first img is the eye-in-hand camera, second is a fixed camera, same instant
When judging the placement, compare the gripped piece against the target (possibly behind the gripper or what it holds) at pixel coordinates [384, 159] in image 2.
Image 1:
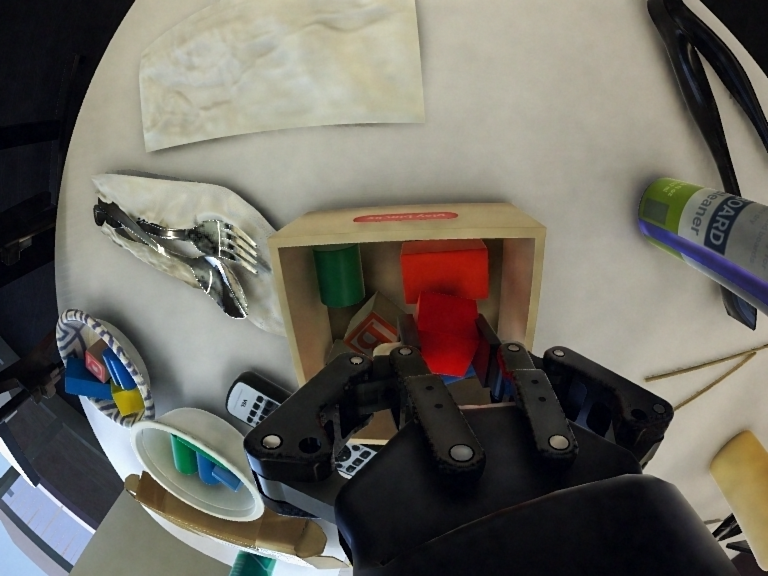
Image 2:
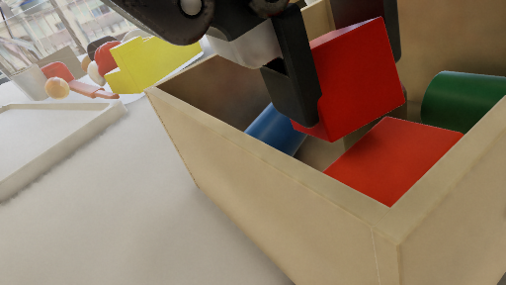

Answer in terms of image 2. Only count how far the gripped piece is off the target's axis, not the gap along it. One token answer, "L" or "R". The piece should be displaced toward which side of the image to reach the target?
R

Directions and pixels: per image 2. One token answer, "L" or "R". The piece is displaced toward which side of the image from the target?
L

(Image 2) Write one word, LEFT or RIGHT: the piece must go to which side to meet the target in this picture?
RIGHT

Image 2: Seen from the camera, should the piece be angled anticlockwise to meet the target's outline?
Yes

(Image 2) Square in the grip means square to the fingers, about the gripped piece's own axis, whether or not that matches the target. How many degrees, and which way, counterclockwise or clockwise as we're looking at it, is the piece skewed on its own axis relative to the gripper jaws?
6 degrees clockwise

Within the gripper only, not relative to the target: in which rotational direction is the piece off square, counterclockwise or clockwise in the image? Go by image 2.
Clockwise

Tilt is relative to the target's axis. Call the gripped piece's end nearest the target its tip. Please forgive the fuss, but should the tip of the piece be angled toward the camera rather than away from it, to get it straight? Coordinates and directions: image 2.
No

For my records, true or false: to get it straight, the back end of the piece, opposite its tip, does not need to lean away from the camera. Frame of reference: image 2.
True

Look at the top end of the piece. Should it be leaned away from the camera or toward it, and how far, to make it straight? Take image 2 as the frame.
Toward the camera, 12 degrees

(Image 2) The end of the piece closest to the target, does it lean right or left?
It leans right.

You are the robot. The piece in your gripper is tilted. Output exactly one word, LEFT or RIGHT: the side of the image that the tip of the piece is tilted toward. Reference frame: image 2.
RIGHT

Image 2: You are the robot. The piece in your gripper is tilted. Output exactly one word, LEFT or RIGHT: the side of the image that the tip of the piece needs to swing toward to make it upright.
LEFT

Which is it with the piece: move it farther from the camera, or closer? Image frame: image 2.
Move it closer to the camera, 13.2 mm.

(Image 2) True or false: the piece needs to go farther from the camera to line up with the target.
False
